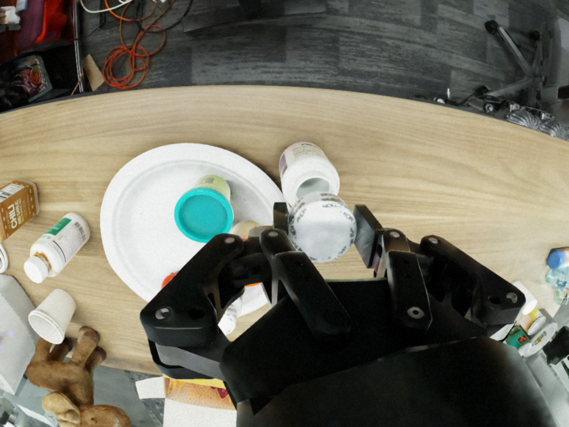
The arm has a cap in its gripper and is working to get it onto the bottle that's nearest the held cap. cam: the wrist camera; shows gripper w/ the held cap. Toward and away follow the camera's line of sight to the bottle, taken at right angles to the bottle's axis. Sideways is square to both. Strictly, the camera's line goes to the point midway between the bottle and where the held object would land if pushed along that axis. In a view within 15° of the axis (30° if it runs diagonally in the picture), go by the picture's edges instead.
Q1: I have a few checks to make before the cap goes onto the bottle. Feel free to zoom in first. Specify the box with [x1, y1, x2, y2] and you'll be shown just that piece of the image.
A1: [270, 140, 390, 260]
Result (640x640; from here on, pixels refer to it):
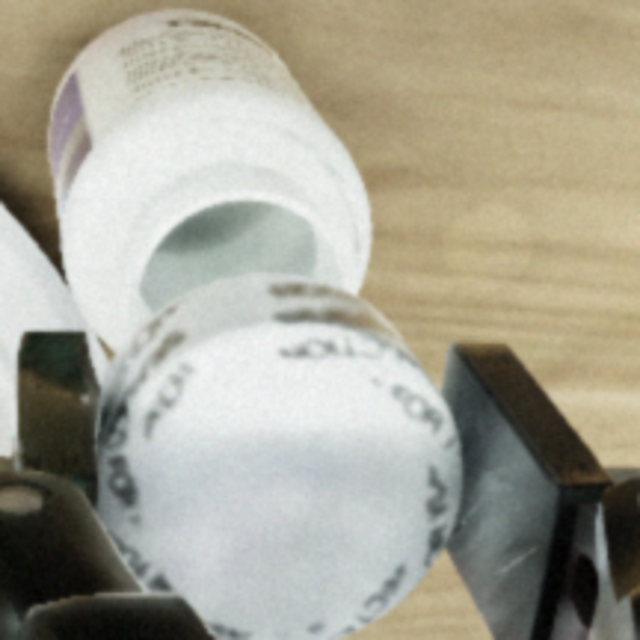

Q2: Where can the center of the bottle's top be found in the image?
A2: [241, 299]

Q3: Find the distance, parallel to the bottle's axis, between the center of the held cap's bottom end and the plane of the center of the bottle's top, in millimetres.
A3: 37.8 mm

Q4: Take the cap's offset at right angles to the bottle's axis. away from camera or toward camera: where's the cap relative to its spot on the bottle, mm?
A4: toward camera, 1.7 mm

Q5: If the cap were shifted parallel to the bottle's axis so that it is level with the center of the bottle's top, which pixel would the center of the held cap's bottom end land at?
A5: [212, 297]

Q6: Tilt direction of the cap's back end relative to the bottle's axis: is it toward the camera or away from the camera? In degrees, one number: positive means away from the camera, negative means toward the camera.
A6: -2

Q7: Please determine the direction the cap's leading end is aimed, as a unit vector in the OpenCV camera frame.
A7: [-0.05, -0.41, 0.91]

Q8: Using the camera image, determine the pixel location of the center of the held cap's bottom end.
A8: [256, 426]

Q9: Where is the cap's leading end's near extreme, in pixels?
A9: [201, 279]

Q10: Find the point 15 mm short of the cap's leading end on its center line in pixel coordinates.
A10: [279, 489]
